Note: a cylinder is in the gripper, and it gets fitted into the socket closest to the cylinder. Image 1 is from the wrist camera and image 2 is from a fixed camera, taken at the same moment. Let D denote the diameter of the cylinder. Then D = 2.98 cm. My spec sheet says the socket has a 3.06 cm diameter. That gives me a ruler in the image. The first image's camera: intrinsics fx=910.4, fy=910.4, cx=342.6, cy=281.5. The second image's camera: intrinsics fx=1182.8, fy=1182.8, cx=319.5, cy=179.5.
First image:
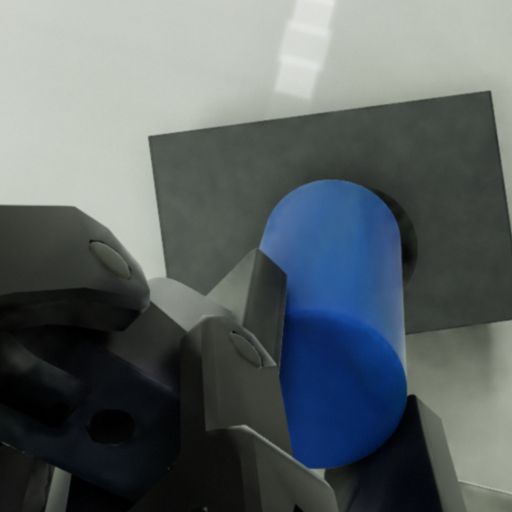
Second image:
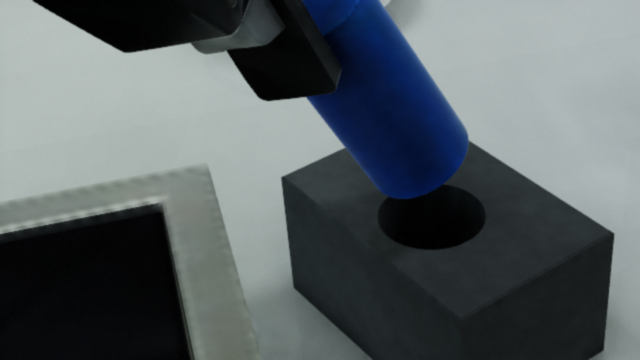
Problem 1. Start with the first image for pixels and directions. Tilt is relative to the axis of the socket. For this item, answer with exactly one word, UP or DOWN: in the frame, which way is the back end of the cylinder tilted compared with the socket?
DOWN

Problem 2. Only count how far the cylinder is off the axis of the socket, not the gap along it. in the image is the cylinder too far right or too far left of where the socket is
too far left

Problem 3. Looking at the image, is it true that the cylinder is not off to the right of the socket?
Yes

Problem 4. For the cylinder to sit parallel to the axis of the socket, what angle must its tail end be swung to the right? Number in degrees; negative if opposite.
+3

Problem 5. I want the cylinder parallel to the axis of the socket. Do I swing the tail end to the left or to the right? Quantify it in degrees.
Right, 3 degrees
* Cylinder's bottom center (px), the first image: x=332, y=243
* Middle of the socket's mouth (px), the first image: x=352, y=249
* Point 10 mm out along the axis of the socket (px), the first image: x=354, y=246
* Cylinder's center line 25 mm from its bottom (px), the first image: x=326, y=294
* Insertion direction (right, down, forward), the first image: [-0.02, 0.03, 1.00]
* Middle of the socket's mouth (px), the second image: x=431, y=215
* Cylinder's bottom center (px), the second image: x=420, y=156
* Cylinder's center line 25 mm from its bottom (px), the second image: x=378, y=99
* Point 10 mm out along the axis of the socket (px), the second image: x=430, y=186
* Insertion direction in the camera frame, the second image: [0.07, 0.81, 0.58]
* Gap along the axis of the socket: 17 mm
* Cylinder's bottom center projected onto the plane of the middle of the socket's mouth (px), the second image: x=421, y=206
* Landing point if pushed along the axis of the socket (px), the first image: x=331, y=249
